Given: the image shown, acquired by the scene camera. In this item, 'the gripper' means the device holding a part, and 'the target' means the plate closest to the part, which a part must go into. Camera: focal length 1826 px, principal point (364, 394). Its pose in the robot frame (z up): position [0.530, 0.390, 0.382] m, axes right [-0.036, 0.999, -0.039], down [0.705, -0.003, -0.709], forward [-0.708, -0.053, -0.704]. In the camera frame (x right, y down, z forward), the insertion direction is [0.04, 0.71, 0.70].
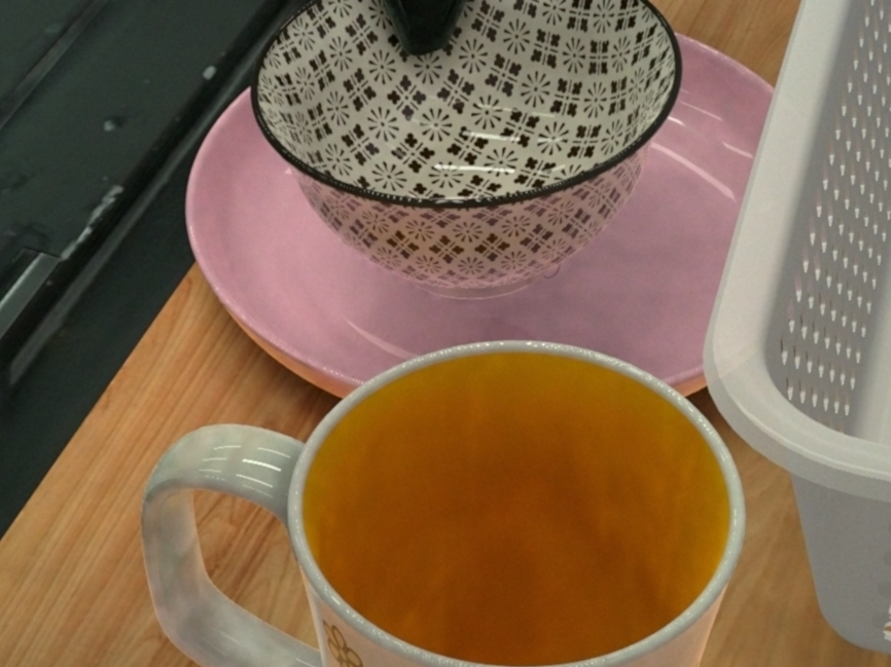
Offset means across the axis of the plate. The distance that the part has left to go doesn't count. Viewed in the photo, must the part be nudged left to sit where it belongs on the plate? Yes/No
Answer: No
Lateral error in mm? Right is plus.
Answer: -9.2 mm
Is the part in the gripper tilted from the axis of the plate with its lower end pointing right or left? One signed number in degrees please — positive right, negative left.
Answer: 3
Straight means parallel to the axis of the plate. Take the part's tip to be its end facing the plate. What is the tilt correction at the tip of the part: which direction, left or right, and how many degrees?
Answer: Left, 3°
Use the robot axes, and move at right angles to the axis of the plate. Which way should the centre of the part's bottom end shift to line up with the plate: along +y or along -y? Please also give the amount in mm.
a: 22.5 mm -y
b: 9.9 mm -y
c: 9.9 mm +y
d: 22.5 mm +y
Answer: c
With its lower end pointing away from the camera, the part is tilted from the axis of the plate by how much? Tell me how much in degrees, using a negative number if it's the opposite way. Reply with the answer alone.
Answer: 0
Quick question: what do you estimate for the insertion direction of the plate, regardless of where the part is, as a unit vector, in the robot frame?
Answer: [0.00, 0.00, -1.00]
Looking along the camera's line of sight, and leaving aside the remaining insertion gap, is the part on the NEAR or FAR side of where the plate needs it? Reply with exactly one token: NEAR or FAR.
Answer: NEAR
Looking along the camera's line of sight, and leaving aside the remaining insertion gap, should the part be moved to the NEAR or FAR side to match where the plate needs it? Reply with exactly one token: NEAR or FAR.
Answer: FAR
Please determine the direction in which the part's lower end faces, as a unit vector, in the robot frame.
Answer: [0.01, 0.06, -1.00]
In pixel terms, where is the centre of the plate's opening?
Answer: (507, 181)
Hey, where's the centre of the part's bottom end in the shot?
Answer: (476, 242)
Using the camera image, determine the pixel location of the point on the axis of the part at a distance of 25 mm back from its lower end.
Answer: (471, 175)
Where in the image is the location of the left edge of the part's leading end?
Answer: (388, 245)
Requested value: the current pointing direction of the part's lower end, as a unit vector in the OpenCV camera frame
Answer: [0.10, 0.71, 0.70]
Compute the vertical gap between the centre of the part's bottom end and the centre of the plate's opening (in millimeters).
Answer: 3.7
